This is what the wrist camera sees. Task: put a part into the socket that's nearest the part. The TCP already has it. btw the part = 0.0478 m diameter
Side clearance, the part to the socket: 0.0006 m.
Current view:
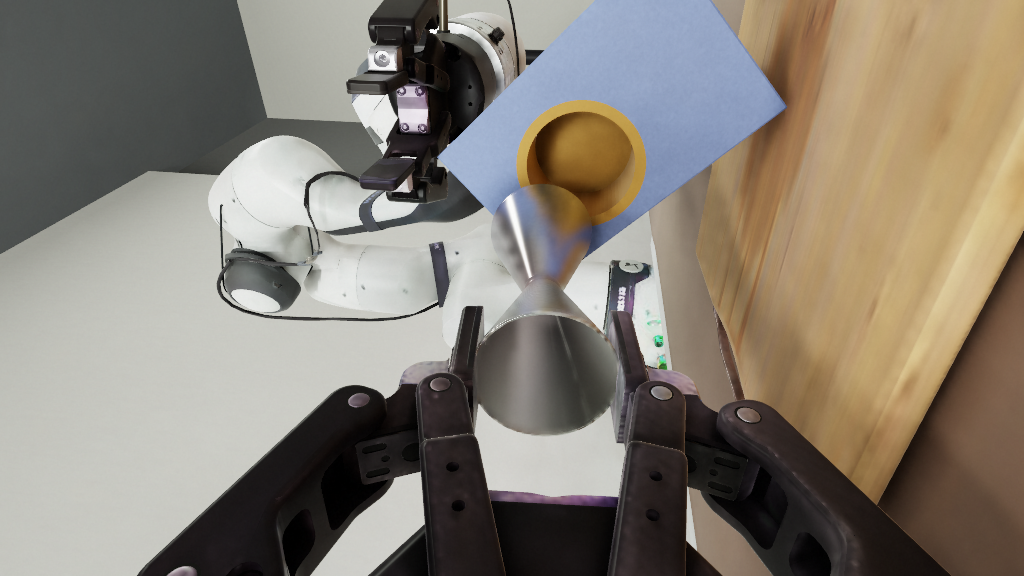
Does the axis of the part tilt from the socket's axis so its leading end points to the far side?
Yes
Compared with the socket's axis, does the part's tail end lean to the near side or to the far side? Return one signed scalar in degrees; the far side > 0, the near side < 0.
-3
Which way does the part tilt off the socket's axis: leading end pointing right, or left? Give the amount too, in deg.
6 degrees left
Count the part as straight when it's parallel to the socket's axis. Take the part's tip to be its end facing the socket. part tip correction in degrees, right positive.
6
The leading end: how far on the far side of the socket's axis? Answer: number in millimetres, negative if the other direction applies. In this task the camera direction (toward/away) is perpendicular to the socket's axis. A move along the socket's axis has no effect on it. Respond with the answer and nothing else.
32
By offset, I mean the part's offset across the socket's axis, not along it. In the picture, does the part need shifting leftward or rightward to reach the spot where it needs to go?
It needs shifting rightward.
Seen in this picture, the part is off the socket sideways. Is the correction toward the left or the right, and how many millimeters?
Toward the right, 11 mm
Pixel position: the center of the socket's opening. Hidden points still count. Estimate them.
(580, 167)
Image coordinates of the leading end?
(541, 233)
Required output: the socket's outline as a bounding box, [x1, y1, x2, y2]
[526, 111, 635, 217]
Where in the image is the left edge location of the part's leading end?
(491, 224)
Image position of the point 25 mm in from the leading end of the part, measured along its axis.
(541, 253)
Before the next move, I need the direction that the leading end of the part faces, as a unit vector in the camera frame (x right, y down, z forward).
[0.04, -0.44, 0.90]
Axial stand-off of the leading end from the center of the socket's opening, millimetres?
8 mm
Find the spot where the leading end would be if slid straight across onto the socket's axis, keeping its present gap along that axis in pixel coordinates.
(579, 171)
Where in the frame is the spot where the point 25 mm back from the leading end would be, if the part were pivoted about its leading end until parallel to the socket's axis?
(535, 255)
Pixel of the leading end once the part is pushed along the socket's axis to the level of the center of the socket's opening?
(542, 227)
